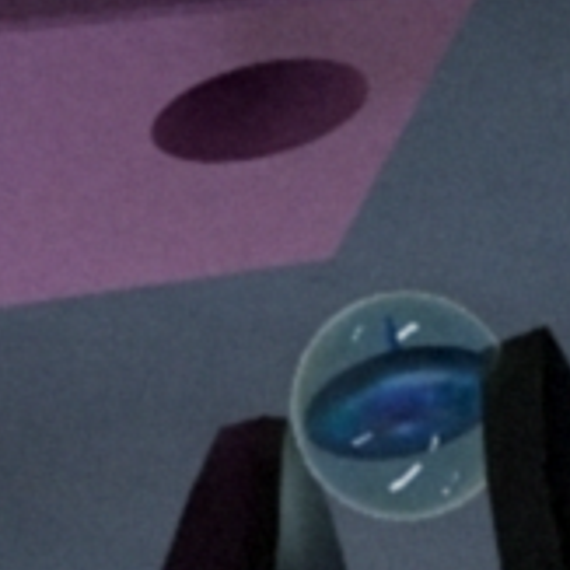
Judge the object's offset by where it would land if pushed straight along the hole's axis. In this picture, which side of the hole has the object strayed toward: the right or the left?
It has strayed toward the right.
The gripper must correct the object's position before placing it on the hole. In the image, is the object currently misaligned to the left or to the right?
To the right
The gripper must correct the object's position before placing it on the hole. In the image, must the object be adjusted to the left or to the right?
To the left
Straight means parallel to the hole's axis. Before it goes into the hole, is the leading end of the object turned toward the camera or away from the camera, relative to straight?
away
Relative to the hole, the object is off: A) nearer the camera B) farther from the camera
B
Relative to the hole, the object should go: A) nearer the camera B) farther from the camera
A
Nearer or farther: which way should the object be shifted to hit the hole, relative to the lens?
Nearer
